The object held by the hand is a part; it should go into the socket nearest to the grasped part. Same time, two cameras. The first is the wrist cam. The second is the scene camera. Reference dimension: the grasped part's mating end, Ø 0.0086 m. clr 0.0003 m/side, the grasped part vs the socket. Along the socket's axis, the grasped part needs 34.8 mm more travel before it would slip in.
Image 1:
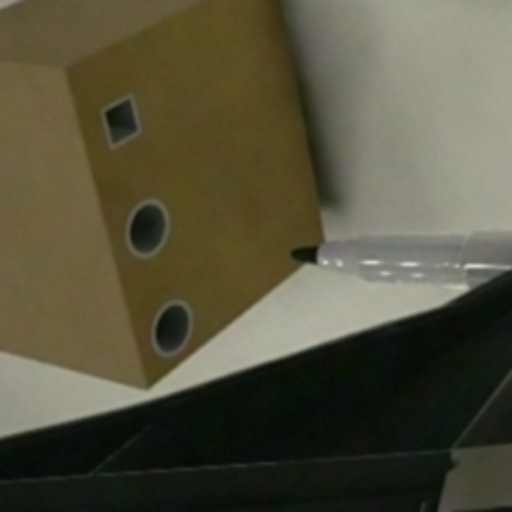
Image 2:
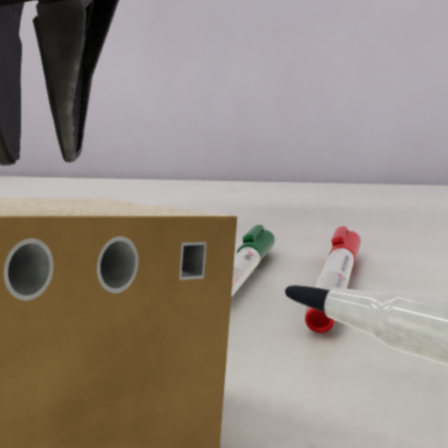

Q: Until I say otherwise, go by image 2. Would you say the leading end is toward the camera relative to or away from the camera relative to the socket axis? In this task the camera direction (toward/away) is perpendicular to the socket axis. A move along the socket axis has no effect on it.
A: away
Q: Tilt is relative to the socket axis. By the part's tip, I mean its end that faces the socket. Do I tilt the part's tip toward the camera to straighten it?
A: No.
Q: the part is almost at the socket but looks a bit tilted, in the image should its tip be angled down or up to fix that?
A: its tip should be angled down.
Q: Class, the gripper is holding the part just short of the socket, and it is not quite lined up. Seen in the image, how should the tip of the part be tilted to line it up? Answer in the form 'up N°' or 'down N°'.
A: down 2.6°
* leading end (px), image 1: [290, 254]
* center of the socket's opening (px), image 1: [147, 228]
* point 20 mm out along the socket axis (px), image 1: [231, 244]
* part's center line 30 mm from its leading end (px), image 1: [443, 259]
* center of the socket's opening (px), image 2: [118, 264]
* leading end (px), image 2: [285, 290]
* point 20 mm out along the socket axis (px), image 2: [201, 283]
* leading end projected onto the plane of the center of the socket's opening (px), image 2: [124, 256]
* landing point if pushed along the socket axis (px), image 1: [140, 225]
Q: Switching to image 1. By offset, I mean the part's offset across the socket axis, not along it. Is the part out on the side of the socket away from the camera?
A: No
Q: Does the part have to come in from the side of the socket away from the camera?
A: No
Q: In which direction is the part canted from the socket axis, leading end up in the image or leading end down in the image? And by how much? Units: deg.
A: down, 7.1°
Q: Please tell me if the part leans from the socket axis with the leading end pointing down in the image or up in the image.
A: down
